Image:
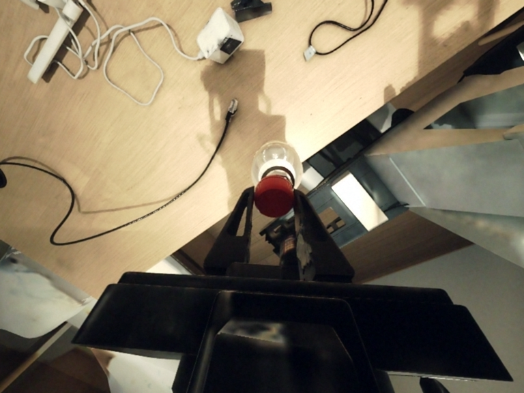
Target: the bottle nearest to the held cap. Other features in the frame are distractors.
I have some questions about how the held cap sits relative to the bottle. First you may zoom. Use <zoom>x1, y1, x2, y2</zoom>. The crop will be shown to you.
<zoom>220, 140, 320, 240</zoom>
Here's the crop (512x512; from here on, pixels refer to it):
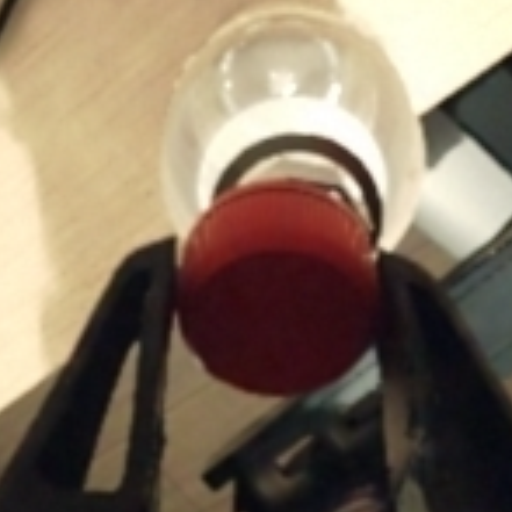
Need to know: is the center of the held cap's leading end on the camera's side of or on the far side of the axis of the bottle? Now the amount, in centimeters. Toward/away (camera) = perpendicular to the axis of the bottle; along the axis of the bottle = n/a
Far side, 0.03 cm
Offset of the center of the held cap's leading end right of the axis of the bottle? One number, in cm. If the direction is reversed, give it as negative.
-0.37
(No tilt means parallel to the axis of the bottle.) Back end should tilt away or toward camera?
toward
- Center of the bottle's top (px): (297, 247)
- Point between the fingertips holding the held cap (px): (276, 271)
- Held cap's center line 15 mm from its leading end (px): (277, 318)
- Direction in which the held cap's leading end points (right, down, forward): [0.05, -0.56, 0.83]
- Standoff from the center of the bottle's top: 0.66 cm
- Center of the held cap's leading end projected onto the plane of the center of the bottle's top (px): (275, 250)
